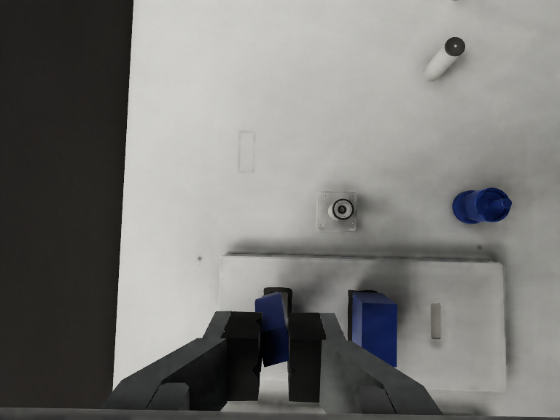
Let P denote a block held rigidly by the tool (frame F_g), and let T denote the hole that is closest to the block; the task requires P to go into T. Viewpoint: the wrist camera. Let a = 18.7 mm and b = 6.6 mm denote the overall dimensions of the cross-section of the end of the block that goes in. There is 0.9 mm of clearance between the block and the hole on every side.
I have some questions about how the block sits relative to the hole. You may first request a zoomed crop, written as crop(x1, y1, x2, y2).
crop(210, 240, 330, 360)
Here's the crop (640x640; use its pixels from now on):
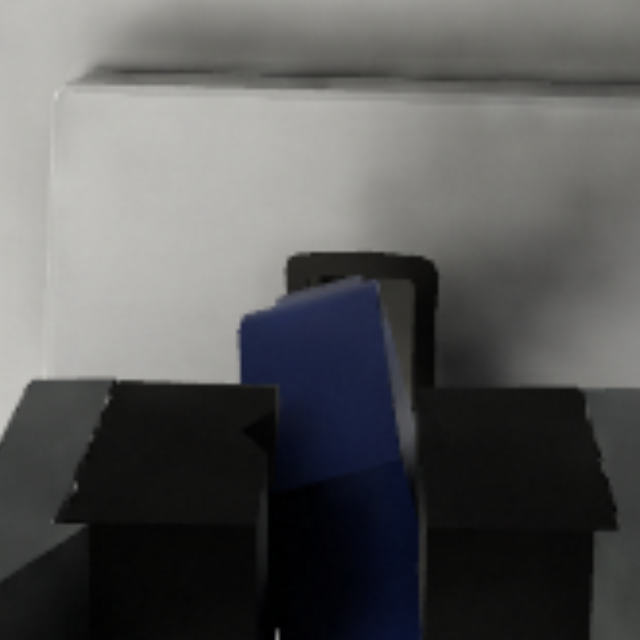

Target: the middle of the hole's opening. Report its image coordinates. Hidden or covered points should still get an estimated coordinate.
(358, 408)

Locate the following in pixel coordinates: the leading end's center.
(351, 409)

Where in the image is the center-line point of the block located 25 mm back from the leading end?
(346, 552)

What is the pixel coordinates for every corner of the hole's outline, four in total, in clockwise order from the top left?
(306, 274), (415, 278), (410, 544), (300, 539)

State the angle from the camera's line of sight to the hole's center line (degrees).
18.4 degrees

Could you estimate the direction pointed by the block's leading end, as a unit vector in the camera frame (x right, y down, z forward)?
[0.00, 0.07, 1.00]

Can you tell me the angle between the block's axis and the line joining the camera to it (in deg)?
17.6 degrees

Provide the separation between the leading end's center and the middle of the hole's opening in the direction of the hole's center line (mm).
6.7 mm

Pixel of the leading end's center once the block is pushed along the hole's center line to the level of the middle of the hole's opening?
(357, 381)

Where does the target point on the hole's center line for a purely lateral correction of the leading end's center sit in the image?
(351, 438)

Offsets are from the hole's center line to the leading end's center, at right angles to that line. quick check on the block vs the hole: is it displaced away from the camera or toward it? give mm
toward the camera, 2.0 mm

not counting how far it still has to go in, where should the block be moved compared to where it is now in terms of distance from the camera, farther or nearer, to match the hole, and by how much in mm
farther, 2.0 mm

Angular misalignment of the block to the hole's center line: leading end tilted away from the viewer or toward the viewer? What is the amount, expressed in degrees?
Away, 1.2 degrees

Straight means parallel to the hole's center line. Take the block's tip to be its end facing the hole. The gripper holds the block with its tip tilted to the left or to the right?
The tip is tilted to the left.

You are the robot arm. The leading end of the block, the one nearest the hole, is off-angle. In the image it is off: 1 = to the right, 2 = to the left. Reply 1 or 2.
2

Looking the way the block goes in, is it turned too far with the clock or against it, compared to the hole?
Against it

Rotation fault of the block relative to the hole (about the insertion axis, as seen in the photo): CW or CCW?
CCW

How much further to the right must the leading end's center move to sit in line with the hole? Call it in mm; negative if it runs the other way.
0.5

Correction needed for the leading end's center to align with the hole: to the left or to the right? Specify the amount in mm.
Right, 0.5 mm

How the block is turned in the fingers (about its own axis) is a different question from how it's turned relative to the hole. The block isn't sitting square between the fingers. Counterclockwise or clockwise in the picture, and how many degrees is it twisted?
Counterclockwise, 15.7°

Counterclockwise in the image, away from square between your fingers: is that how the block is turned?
Yes

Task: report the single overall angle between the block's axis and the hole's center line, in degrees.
3.6 degrees
